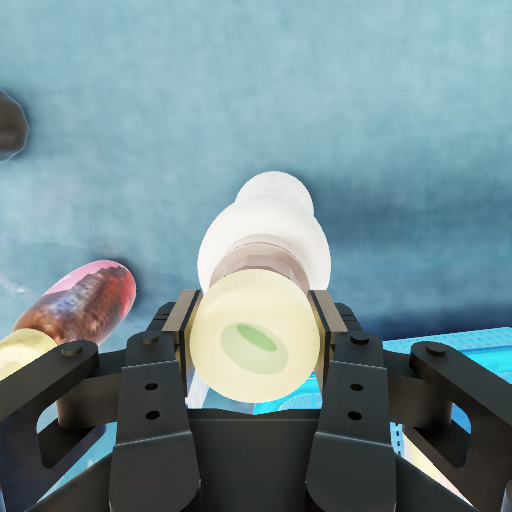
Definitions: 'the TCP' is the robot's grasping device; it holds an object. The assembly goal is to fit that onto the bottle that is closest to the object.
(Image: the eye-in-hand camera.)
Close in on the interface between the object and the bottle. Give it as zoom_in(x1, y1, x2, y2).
zoom_in(190, 190, 380, 380)
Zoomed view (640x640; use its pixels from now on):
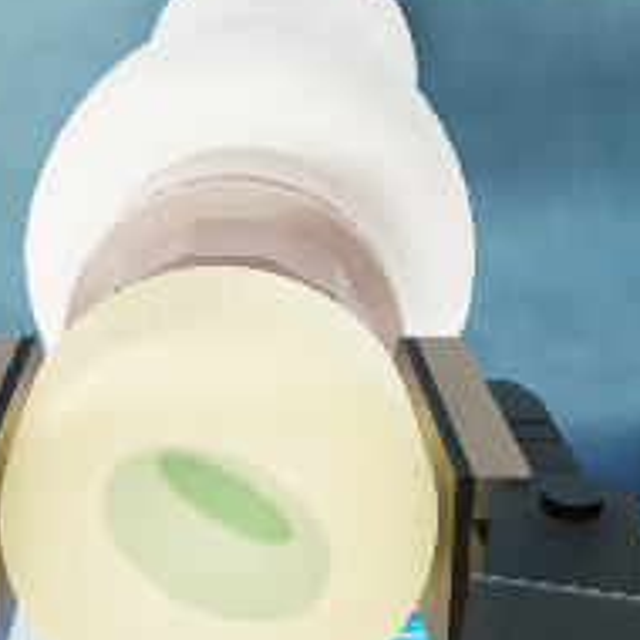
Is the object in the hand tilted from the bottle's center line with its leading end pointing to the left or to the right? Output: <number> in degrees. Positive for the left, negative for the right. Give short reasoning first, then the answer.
Leading end at [218, 447]
10 mm back along its center line: [218, 493]
If it were straight, that would be at [210, 492]
The difference has a component of 7.8 px to the right
At about 10.43 px/mm, that's 7.8 / 10.43 = 0.7 mm
Its tail end leans asin(0.7 / 10) = 4° that way, so its leading end points to the left
=> 4
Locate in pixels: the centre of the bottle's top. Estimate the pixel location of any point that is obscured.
[224, 398]
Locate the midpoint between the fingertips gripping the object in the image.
[218, 436]
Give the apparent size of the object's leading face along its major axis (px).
390 px
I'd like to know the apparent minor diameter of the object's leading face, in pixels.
354 px
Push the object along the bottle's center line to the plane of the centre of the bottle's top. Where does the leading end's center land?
[226, 398]
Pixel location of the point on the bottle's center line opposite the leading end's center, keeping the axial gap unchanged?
[216, 447]
